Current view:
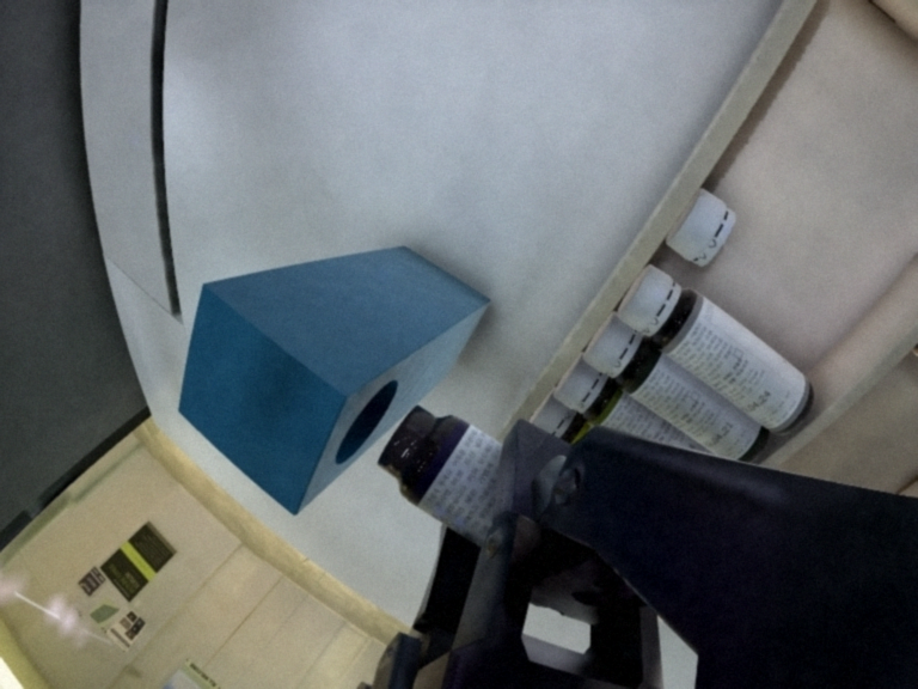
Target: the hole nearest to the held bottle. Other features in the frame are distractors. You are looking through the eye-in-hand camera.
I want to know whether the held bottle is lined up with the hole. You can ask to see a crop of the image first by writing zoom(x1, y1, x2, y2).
zoom(310, 290, 550, 530)
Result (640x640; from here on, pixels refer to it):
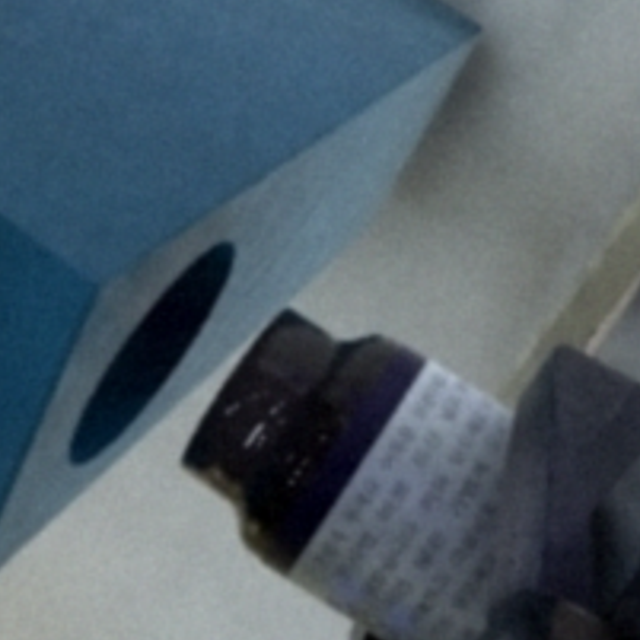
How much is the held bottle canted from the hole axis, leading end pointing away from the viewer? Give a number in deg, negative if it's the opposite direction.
-1
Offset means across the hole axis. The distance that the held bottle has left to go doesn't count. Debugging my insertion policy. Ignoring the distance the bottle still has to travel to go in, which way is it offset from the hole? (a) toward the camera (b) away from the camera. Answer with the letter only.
a
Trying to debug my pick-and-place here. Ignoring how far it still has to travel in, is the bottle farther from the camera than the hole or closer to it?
Closer
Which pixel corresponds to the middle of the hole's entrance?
[154, 355]
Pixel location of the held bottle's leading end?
[235, 388]
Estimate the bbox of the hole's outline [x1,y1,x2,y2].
[68, 241, 235, 465]
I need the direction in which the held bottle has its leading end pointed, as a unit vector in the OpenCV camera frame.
[-0.84, -0.53, 0.11]
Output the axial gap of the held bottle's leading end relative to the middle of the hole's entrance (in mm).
10.2
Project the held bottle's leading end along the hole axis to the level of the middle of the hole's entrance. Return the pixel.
[148, 326]
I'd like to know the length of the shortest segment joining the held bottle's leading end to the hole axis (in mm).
10.2
